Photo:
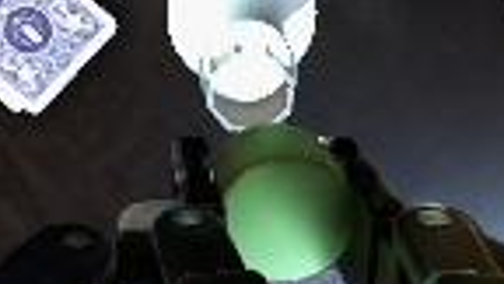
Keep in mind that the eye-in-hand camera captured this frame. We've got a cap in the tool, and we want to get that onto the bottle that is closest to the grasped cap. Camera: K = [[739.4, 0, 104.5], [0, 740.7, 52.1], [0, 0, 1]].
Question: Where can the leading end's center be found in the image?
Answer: (269, 183)

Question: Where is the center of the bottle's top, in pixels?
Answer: (250, 94)

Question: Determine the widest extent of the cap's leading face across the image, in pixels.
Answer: 132

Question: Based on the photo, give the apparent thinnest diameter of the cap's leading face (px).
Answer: 117

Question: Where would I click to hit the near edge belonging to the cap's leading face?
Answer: (261, 123)

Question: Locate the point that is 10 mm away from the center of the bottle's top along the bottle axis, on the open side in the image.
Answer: (252, 110)

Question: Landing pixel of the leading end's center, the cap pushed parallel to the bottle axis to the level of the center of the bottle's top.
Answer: (260, 120)

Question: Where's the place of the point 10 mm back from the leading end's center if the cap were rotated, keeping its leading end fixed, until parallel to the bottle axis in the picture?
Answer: (273, 208)

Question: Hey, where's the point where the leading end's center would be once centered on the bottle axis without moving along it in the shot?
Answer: (257, 152)

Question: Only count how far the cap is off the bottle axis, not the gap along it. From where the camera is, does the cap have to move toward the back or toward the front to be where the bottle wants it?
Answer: front

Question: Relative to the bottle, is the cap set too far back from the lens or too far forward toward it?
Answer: Too far back from the lens, 7.5 mm.

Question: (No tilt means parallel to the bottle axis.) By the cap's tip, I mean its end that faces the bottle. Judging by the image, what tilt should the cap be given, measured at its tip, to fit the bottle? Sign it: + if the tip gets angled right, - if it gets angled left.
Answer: 7°

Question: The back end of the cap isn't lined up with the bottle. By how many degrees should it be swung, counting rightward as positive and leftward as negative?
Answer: -7°
